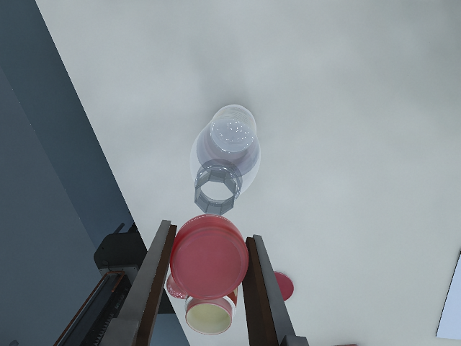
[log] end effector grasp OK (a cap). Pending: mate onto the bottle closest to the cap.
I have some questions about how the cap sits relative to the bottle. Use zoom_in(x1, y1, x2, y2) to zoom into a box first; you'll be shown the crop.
zoom_in(110, 120, 300, 310)
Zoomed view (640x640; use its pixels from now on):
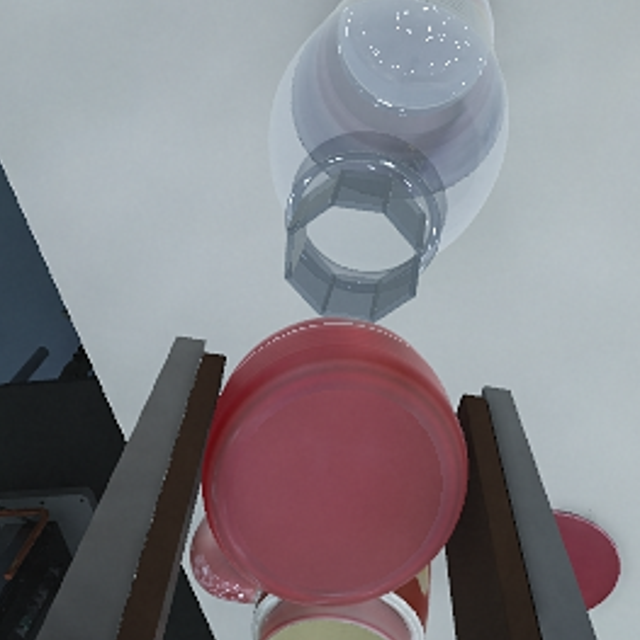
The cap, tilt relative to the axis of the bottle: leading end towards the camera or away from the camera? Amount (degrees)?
21° away
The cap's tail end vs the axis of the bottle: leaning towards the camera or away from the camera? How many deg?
21° towards
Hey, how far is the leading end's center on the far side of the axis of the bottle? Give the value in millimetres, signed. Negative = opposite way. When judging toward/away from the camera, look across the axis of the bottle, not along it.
2.0
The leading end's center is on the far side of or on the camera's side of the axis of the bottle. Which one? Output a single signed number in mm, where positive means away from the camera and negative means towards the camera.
2.0
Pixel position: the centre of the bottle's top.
(352, 263)
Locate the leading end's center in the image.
(332, 428)
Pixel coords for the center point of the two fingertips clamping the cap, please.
(336, 416)
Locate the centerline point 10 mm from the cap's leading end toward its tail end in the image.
(335, 459)
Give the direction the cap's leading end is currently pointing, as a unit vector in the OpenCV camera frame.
[-0.14, -0.08, 0.99]
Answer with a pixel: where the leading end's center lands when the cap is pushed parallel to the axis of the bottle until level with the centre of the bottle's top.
(367, 277)
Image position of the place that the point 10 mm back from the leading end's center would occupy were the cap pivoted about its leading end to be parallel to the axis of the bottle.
(319, 482)
